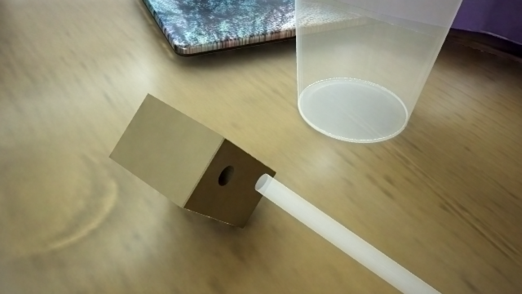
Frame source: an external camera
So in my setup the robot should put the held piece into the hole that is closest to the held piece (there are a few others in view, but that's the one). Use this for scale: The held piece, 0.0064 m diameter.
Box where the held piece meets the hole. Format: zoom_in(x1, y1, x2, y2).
zoom_in(190, 100, 340, 250)
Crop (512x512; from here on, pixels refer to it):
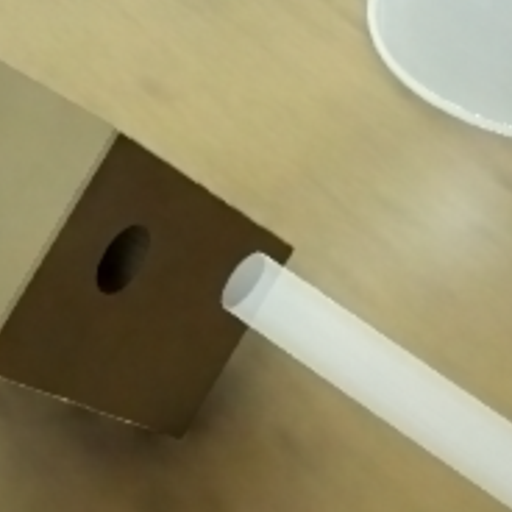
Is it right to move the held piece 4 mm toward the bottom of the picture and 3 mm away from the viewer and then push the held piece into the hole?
No. Swing the held piece's rear end 3° toward the top of the picture and 3° toward the viewer, pivoting on its leading end. Then make that move, and slide it straight in.
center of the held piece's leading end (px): (243, 280)
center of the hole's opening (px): (123, 259)
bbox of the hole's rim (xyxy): [96, 224, 149, 294]
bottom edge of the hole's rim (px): (102, 293)
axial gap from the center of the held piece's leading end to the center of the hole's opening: 14 mm
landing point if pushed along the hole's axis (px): (135, 215)
